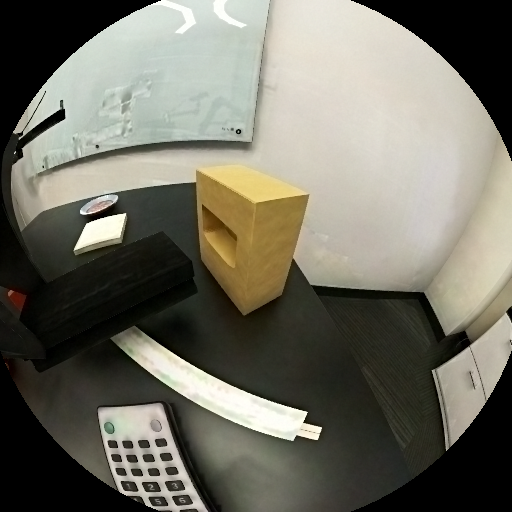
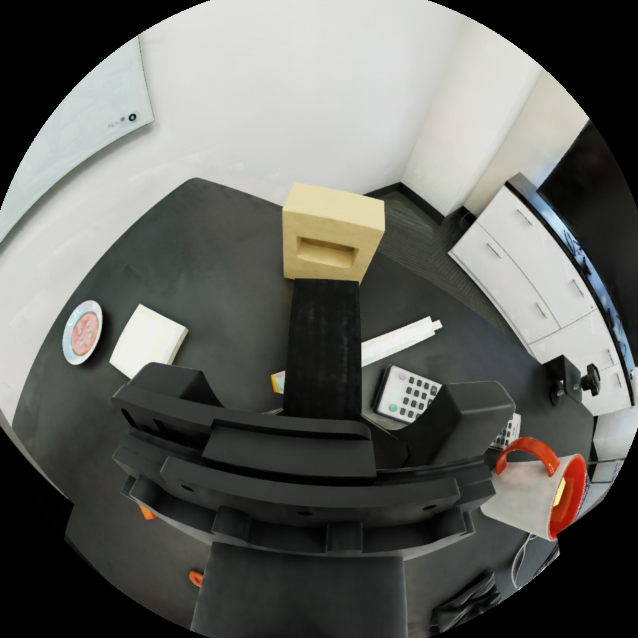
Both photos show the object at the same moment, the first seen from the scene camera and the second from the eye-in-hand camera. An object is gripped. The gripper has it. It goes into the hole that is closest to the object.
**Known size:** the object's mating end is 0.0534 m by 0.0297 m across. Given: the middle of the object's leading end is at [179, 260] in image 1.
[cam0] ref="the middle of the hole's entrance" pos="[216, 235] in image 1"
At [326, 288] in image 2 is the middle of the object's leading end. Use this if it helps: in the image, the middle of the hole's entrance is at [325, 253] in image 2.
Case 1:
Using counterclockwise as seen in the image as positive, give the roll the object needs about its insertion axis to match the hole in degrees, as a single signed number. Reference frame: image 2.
-7

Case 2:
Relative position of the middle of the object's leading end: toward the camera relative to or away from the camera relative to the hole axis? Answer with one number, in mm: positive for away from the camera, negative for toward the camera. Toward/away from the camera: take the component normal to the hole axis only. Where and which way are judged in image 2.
6.6

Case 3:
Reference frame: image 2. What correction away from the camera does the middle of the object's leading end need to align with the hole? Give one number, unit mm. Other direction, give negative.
-6.6

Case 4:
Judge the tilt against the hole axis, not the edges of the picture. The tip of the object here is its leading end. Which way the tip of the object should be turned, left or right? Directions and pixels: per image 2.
It should be turned to the right.

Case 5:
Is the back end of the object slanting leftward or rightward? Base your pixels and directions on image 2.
It slants rightward.

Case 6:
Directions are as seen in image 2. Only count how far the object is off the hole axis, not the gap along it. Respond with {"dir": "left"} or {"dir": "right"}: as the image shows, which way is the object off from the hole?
{"dir": "right"}

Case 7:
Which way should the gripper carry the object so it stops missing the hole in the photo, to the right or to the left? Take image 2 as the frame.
It should carry it to the left.
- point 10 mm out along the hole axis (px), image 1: [205, 238]
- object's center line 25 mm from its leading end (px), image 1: [147, 274]
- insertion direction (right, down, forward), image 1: [0.80, -0.31, 0.52]
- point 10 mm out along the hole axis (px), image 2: [324, 261]
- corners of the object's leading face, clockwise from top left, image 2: [294, 277], [359, 279], [354, 298], [297, 295]
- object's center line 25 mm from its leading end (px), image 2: [325, 313]
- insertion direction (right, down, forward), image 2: [0.16, -0.89, 0.42]
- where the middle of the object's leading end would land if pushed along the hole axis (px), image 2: [331, 259]
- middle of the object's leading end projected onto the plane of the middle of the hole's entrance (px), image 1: [220, 246]

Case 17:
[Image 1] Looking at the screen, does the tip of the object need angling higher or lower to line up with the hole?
Lower
